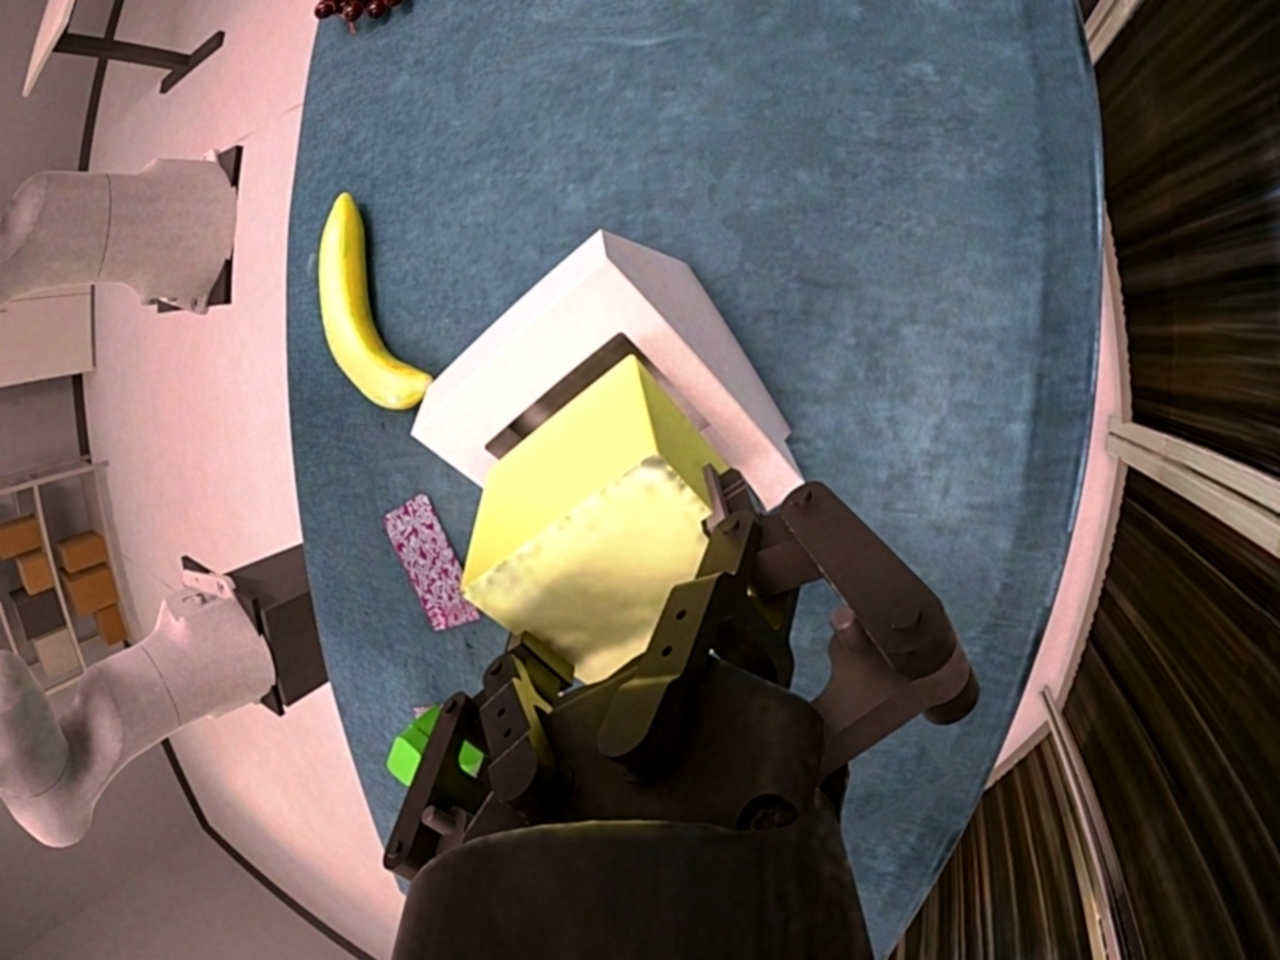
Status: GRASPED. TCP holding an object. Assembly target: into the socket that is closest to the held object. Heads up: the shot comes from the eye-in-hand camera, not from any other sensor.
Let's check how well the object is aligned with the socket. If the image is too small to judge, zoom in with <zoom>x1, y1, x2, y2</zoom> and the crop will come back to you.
<zoom>310, 160, 840, 690</zoom>
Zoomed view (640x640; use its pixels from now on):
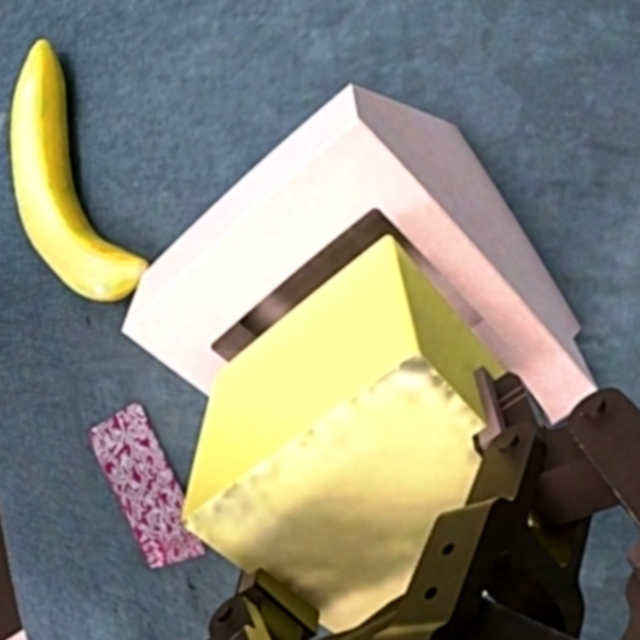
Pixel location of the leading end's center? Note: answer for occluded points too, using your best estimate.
[370, 381]
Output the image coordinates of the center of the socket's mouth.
[363, 348]
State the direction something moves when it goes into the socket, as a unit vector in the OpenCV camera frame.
[-0.11, -0.63, 0.77]
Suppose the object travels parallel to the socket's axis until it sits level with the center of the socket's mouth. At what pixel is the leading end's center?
[367, 355]
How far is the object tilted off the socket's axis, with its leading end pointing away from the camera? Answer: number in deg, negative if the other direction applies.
+8
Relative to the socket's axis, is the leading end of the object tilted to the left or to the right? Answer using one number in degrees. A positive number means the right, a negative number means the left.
0
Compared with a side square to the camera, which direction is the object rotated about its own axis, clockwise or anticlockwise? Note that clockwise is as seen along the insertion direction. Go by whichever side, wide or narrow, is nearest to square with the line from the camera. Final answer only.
anticlockwise
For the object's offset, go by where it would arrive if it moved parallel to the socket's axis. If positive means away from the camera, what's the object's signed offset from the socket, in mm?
+3.4 mm
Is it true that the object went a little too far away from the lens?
Yes
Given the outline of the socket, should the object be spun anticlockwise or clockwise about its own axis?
anticlockwise
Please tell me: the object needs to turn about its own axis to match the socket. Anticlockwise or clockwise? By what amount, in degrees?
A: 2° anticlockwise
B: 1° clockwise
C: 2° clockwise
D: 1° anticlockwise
A
